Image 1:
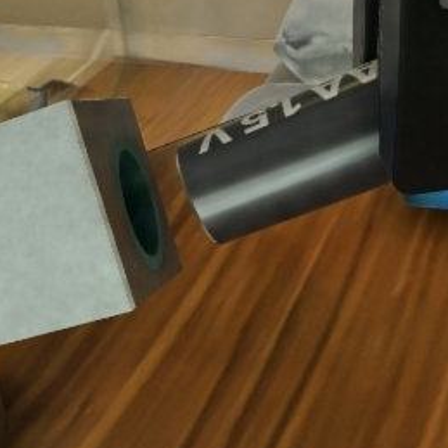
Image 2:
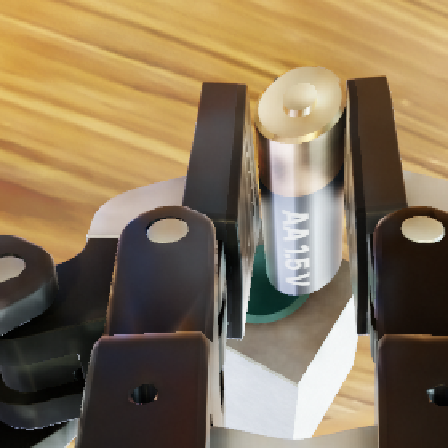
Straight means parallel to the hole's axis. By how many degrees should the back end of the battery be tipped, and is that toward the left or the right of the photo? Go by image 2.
4°, toward the right.
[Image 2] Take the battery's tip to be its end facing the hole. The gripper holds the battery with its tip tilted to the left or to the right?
The tip is tilted to the right.
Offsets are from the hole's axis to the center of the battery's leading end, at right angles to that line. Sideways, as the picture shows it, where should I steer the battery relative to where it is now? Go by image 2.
Further left
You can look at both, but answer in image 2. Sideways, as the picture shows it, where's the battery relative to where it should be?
Too far right
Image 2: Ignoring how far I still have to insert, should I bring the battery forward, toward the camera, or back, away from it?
I should bring it back.
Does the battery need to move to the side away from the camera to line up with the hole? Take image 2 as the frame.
Yes
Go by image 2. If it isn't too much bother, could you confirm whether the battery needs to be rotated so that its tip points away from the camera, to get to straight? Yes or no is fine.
No
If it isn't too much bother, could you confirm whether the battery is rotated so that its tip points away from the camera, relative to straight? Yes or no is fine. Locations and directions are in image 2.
Yes
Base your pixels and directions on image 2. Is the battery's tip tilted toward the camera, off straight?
No.
